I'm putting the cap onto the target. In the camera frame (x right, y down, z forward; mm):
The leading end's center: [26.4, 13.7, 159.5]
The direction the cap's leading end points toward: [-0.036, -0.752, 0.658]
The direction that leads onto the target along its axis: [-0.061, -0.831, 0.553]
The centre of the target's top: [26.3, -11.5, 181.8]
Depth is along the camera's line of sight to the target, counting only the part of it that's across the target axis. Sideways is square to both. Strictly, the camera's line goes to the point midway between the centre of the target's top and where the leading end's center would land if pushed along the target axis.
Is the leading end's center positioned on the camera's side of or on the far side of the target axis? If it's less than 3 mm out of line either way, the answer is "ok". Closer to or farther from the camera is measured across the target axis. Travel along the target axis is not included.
Camera's side
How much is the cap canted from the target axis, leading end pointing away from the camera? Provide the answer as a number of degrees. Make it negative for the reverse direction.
8
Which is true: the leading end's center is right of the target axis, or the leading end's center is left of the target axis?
Left
